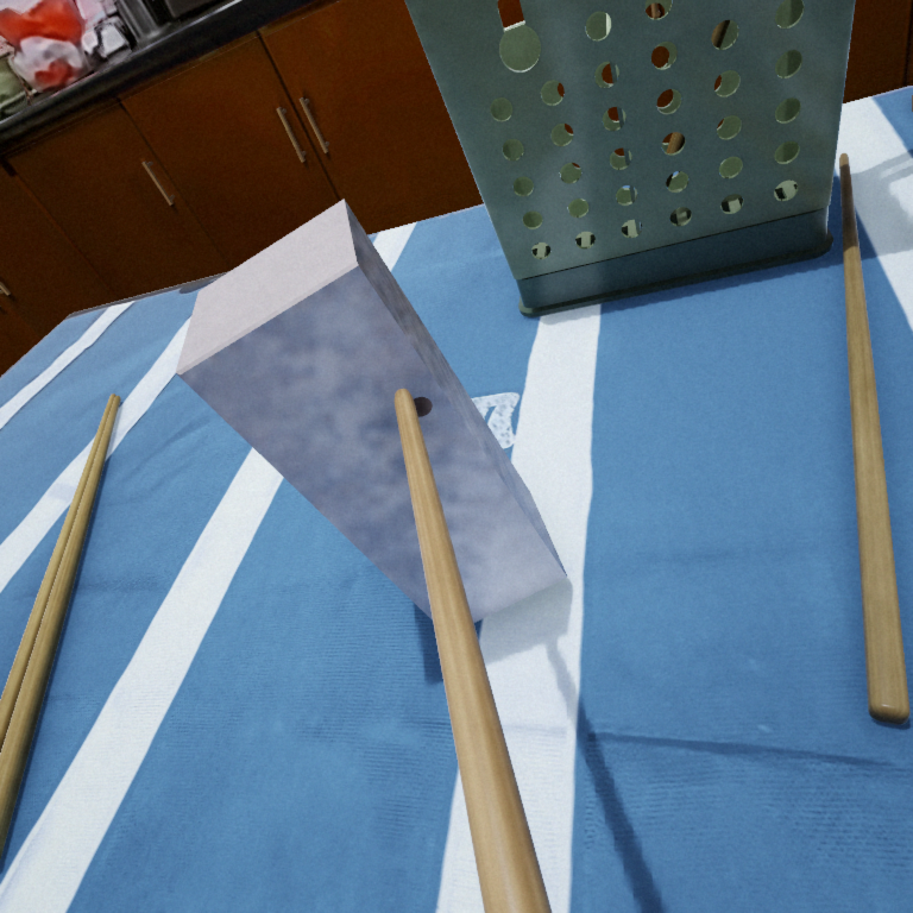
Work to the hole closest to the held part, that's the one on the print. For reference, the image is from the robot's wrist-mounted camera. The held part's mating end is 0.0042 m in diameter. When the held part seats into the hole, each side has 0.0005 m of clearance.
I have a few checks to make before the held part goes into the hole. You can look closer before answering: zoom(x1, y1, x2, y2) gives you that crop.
zoom(290, 330, 490, 530)
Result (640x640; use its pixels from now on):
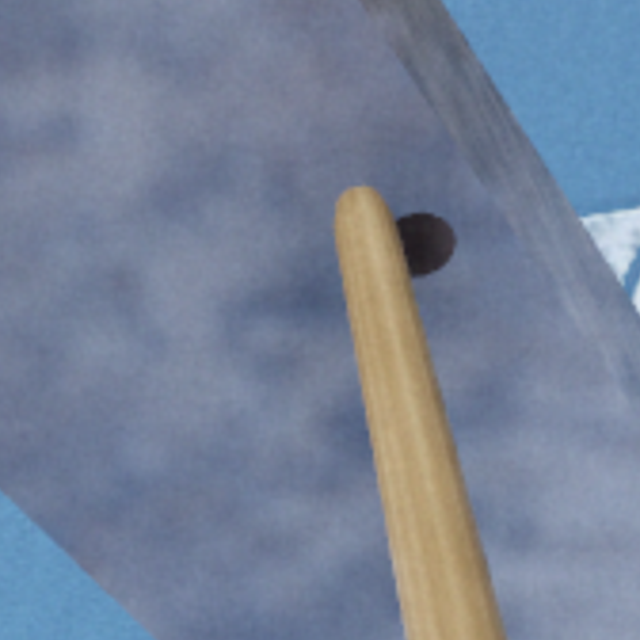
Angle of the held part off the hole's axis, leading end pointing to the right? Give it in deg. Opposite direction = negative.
+1
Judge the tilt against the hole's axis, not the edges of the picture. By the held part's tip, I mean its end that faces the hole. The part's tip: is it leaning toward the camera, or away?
away
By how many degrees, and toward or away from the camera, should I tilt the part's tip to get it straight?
4 degrees, toward the camera.
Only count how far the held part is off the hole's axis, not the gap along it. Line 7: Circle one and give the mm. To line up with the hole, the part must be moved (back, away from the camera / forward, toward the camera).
Back, away from the camera, 6 mm
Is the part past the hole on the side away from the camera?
No
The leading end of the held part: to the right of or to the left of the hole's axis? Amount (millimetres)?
3 mm left
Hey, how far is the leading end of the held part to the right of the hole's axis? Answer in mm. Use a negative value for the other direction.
-3
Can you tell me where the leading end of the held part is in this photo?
(359, 202)
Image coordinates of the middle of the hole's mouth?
(417, 245)
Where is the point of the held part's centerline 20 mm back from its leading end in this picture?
(399, 380)
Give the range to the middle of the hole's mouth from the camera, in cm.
13.0 cm
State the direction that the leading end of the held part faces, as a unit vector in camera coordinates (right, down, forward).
[-0.18, -0.57, 0.80]
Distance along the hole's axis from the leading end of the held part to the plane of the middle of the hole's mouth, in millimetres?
3 mm
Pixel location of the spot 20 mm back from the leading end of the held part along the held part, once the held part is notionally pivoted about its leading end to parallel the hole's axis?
(407, 398)
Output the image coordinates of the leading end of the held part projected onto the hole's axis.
(424, 269)
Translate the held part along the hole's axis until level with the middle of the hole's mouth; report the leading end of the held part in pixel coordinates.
(353, 179)
